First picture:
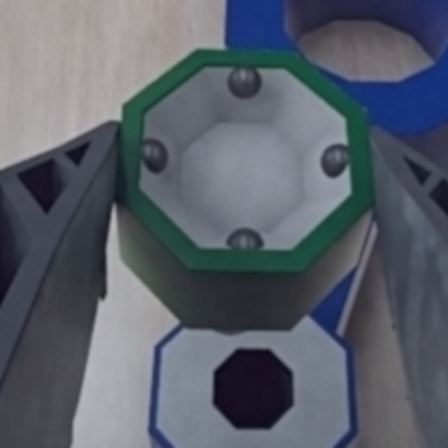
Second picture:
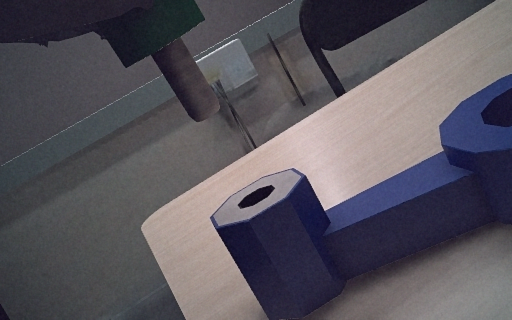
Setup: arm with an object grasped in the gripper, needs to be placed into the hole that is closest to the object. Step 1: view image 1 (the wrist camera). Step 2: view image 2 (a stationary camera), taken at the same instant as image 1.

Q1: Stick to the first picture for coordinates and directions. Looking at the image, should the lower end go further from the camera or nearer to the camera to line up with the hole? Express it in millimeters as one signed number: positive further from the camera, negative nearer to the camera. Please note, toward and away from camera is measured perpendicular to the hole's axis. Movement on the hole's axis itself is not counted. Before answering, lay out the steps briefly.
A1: The first picture: lower end at (230, 304), hole at (252, 388)
The second picture: lower end at (208, 115), hole at (256, 196)
Let g be the gap along the axis, d the offset away from the first picture's camera, and s the offset to the right in the first picture
s ≈ -3.4 mm
In the first picture it looks 11.7 mm out along the axis: 0.36 g + 0.93 d + 0.02 s = 11.7
In the second picture it looks 32.6 mm out along the axis: 0.95 g + 0.04 d - 0.3 s = 32.6
Solving: g = 33.3 mm, d = -0.2 mm
Answer: 0.2
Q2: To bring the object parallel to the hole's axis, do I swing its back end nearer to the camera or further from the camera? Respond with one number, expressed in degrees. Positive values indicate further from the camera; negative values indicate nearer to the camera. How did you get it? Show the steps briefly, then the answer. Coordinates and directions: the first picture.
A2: Lower end at (230, 304)
30 mm back along its center line: (239, 211)
If it were straight, that would be at (226, 201)
The difference has a component of 9.7 px nearer to the camera
At about 6.82 px/mm, that's 9.7 / 6.82 = 1.4 mm
Its back end leans asin(1.4 / 30) = 3° that way, so its lower end points further from the camera
Answer: 3
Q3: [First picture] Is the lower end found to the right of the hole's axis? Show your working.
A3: Lower end at (230, 304), hole at (252, 388)
Gap along the axis ≈ 33.1 mm
Pushed straight in, it lands at (233, 389)
Its miss has a component of 19.5 px to the left
Scale that way ≈ 5.69 px/mm
Offset = 19.5 / 5.69 = 3.4 mm
Answer: no
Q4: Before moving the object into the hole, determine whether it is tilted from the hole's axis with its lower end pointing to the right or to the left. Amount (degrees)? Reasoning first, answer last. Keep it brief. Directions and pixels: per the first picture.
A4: Lower end at (230, 304)
30 mm back along its center line: (239, 211)
If it were straight, that would be at (226, 201)
The difference has a component of 13.3 px to the right
At about 7.71 px/mm, that's 13.3 / 7.71 = 1.7 mm
Its back end leans asin(1.7 / 30) = 3° that way, so its lower end points to the left
Answer: 3 degrees left
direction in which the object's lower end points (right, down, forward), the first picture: [-0.05, 0.65, 0.76]
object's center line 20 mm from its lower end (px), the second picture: (177, 64)
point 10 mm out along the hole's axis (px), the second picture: (242, 172)
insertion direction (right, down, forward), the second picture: [0.47, 0.85, 0.24]
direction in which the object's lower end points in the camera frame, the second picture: [0.49, 0.81, 0.31]
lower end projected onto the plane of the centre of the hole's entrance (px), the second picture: (253, 195)
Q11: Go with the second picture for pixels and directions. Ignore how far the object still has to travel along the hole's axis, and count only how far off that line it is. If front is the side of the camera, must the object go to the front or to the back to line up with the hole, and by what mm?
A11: To the front, 3.4 mm.
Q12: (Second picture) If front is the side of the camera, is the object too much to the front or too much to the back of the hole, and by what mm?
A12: Too much to the back, 3.4 mm.
